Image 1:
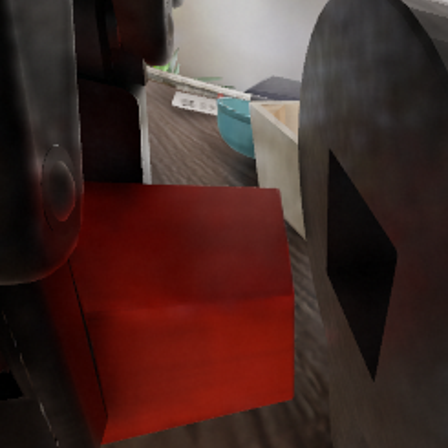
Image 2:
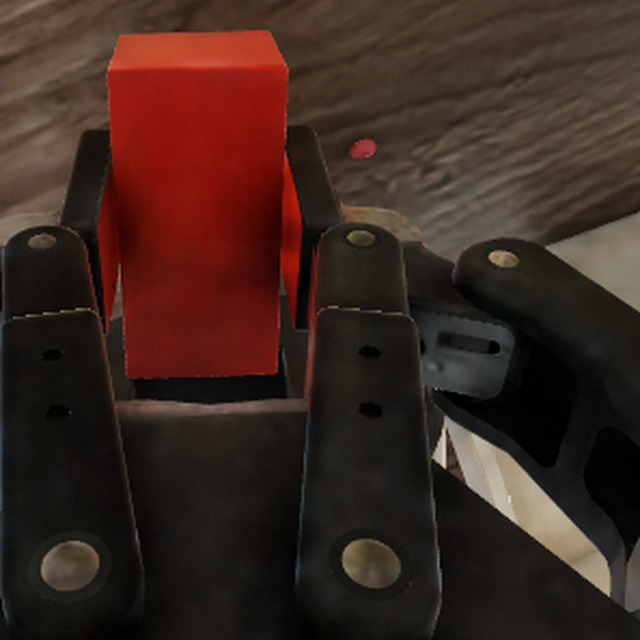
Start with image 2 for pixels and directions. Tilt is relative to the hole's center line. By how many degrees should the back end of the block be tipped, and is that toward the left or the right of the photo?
6.7°, toward the left.

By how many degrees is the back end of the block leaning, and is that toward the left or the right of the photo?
6.7°, toward the right.

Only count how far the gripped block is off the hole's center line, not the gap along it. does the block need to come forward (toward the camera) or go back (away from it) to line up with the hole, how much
forward, 4.0 mm

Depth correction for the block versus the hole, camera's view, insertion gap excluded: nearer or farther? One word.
nearer

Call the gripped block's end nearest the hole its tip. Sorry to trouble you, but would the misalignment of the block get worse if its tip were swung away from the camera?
Yes

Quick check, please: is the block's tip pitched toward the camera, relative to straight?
No

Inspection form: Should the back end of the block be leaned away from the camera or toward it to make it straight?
The back end should be leaned 2.3° away from the camera.
